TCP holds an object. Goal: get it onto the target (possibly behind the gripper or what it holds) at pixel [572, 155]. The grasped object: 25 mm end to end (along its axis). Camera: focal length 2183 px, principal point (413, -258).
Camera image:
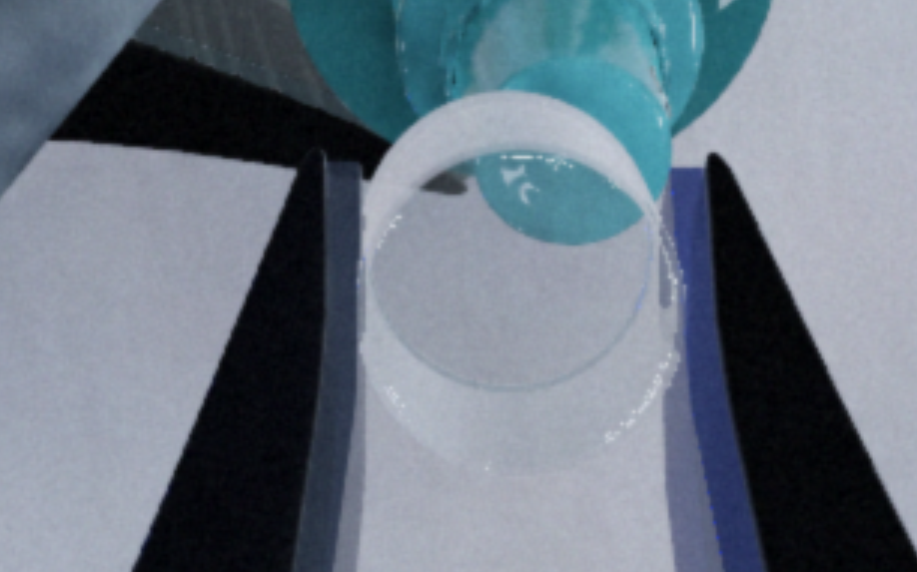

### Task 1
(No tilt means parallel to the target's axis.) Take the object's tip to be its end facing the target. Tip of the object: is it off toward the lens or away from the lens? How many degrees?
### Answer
Away from the lens, 17°

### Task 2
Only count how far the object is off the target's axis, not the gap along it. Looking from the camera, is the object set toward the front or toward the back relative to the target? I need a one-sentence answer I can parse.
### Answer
It is set toward the back.

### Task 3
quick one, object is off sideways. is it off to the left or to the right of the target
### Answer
to the left
